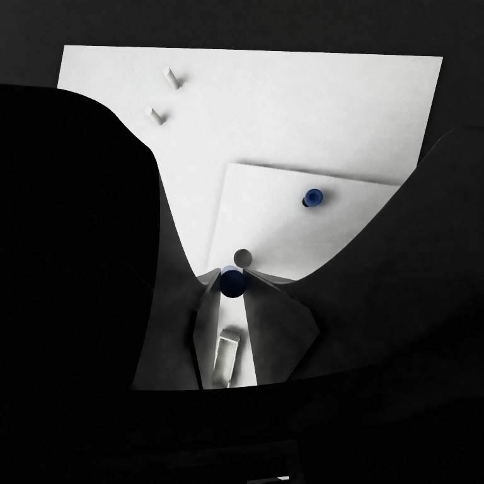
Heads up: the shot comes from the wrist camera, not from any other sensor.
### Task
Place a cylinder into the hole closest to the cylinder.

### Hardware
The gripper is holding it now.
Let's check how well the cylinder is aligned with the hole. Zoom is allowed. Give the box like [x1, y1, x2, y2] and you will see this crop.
[180, 230, 280, 330]
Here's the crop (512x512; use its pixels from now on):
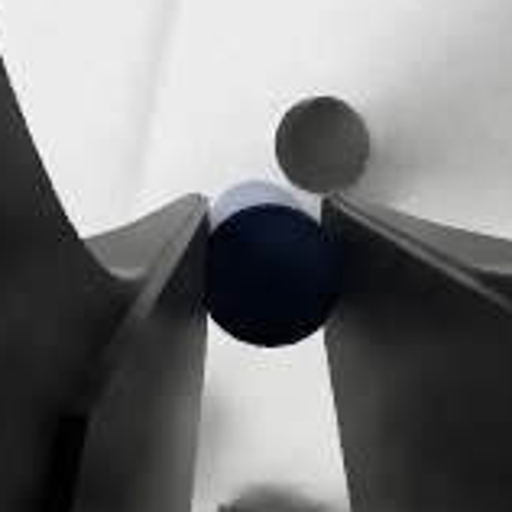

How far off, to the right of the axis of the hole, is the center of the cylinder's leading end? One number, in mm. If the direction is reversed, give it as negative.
-8

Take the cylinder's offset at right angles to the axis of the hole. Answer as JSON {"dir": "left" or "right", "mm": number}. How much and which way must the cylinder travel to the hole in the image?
{"dir": "right", "mm": 8}

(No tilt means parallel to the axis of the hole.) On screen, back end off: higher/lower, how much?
Higher, 4°

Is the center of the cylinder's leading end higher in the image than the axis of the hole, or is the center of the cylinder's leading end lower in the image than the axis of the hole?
lower

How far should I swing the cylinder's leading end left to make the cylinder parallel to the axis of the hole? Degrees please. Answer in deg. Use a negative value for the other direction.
-16

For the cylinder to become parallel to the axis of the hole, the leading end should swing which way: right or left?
right
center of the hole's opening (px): (322, 145)
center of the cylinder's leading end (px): (257, 229)
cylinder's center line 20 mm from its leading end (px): (261, 244)
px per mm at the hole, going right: 5.8

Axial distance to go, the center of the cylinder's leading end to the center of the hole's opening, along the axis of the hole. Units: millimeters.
Unclear from nearly end-on: probably 4 to 21 mm. A side view would settle it.
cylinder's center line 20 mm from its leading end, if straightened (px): (222, 253)
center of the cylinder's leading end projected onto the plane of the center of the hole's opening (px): (275, 217)
